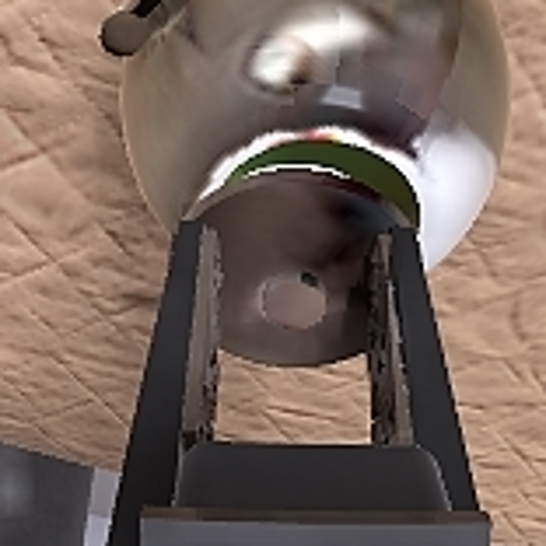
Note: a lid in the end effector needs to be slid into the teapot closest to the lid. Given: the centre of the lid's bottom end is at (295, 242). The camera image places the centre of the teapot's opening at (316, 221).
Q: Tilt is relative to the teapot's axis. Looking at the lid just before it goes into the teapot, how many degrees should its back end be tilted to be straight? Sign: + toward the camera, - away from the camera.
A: -4°
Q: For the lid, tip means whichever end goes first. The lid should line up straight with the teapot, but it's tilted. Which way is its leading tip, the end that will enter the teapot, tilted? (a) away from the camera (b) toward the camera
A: a
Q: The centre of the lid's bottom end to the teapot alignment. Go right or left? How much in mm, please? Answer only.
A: right, 4.0 mm
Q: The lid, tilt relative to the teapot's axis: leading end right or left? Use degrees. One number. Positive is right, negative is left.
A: 0
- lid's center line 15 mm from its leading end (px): (295, 296)
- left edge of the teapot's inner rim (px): (212, 221)
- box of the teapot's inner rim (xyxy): [212, 139, 420, 293]
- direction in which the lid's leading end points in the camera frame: [-0.06, -0.57, 0.82]
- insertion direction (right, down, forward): [-0.06, -0.62, 0.78]
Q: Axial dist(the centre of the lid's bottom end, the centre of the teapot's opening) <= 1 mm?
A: no
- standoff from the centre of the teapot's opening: 5.7 mm
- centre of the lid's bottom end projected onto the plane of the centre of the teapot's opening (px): (295, 221)
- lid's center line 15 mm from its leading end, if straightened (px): (294, 300)
